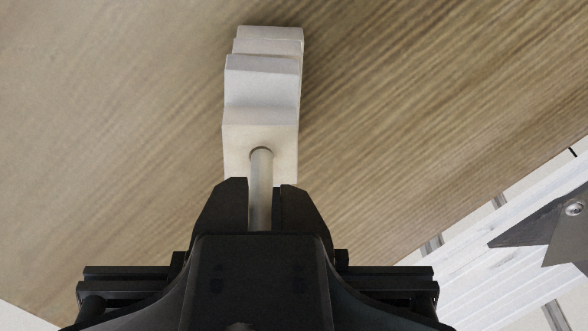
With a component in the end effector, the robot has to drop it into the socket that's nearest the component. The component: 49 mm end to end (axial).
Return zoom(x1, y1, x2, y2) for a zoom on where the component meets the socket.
zoom(210, 110, 320, 220)
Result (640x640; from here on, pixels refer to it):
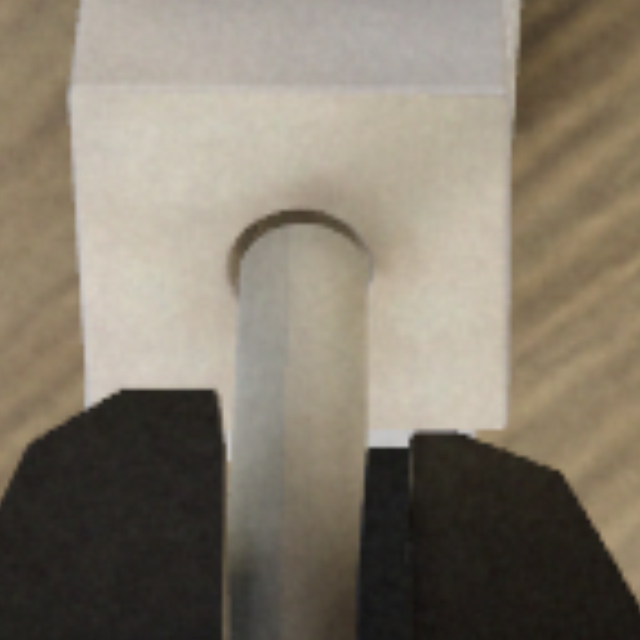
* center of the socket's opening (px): (299, 270)
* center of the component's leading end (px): (303, 275)
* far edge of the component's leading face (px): (302, 327)
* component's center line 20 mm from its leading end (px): (299, 461)
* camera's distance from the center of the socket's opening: 23.1 cm
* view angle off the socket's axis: 36 degrees
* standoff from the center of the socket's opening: 0.0028 m
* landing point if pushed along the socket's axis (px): (304, 251)
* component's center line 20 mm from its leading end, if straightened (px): (298, 461)
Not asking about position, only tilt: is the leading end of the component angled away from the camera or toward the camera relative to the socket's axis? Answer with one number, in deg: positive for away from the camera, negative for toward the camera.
0
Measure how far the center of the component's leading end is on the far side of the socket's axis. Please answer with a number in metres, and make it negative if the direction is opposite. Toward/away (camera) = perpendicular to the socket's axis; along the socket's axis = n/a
-0.0016
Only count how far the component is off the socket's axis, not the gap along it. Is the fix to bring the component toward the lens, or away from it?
Away from the lens, 1.6 mm.
